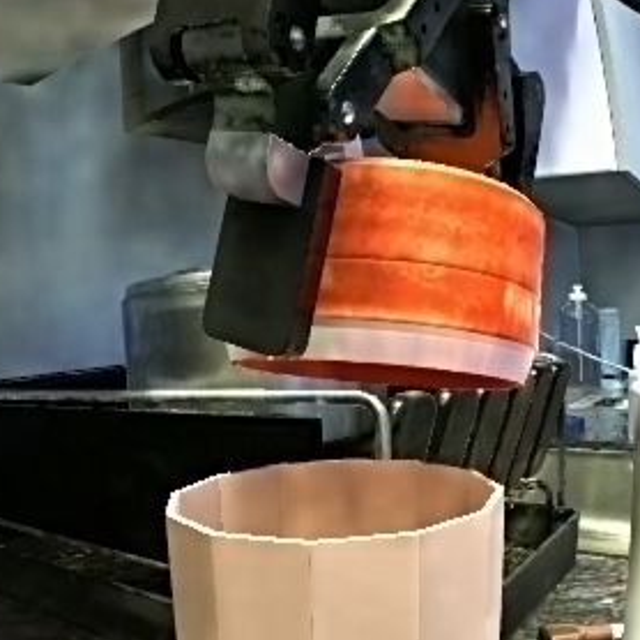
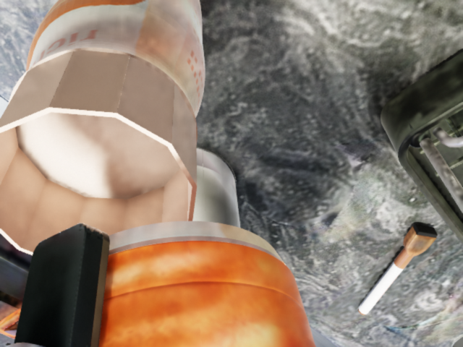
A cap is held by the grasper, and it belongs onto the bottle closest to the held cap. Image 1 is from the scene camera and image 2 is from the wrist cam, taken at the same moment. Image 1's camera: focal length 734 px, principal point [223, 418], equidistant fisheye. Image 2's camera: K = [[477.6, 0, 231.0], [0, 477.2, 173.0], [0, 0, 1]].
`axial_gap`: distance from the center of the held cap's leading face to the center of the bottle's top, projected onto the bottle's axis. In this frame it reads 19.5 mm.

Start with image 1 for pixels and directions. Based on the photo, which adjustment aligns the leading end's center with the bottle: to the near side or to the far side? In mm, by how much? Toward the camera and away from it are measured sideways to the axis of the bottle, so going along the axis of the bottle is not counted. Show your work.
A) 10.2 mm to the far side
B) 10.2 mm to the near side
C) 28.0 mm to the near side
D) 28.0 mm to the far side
Image 1: leading end at [376, 375], bottle at [334, 492]
Image 2: leading end at [170, 288], bottle at [88, 201]
Let g be the gap along the axis, d the offset away from image 1's camera, and s the offset to the right in image 1
s ≈ 9.7 mm
In image 1 it looks 25.4 mm out along the axis: 0.97 g + 0.23 d - 0.01 s = 25.4
In image 2 it looks 28.4 mm across the axis (right is positive): 1.0 d + 0.04 s = 28.4
Solving: g = 19.6 mm, d = 28.0 mm
=> C
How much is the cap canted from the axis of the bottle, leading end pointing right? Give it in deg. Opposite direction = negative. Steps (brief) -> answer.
Leading end at [376, 375]
30 mm back along its center line: [384, 244]
If it were straight, that would be at [368, 241]
The difference has a component of 16.7 px right
At about 4.4 px/mm, that's 16.7 / 4.4 = 3.8 mm
Its back end leans asin(3.8 / 30) = 7° that way, so its leading end points left
=> -7
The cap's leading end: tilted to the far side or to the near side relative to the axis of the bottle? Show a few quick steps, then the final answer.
If it were straight, the cap would be seen about 85° from end-on
It's seen about 94° from end-on
Its back end leans 94 - 85 = 9° to the far side, so its leading end points to the near side
=> Near side
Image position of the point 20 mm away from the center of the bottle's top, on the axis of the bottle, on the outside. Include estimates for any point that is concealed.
[329, 387]
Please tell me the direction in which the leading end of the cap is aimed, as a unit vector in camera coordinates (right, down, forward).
[-0.08, 1.00, 0.01]
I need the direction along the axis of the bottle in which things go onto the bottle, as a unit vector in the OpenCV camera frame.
[0.07, 0.99, 0.13]
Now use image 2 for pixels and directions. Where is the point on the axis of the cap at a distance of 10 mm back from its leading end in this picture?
[173, 320]
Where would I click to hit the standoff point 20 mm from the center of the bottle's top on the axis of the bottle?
[75, 252]
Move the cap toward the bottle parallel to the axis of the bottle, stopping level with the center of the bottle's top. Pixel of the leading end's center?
[172, 239]
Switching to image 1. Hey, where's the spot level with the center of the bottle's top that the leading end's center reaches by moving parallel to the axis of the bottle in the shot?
[380, 461]
